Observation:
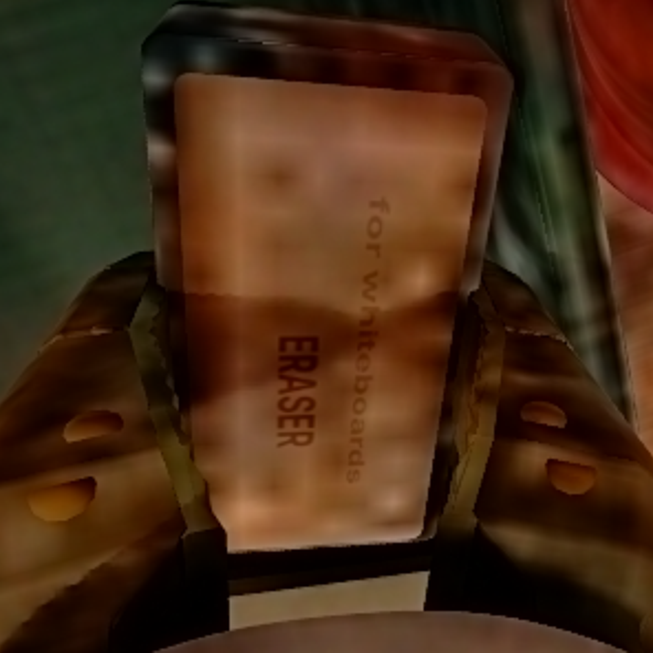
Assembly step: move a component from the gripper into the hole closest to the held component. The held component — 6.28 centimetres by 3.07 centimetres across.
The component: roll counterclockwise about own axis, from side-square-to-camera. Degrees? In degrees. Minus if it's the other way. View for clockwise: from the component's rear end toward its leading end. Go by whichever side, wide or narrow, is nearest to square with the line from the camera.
3
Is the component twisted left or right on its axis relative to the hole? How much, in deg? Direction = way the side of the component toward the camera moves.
Left, 3 deg
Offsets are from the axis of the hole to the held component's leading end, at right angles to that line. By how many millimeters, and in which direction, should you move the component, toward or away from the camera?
5.7 mm away from the camera
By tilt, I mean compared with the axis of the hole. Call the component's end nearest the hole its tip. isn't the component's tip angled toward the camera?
yes
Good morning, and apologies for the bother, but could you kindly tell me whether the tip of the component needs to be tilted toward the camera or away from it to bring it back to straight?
Away
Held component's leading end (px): (311, 502)
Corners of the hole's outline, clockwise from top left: (190, 456), (425, 437), (449, 542), (181, 574)
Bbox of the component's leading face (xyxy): [181, 457, 433, 558]
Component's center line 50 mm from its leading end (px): (319, 349)
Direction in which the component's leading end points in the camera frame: [-0.14, 0.87, 0.47]
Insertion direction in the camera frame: [-0.17, 0.79, 0.59]
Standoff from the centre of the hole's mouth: 6.2 mm
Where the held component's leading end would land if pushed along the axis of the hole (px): (311, 516)
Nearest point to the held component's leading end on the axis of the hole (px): (318, 484)
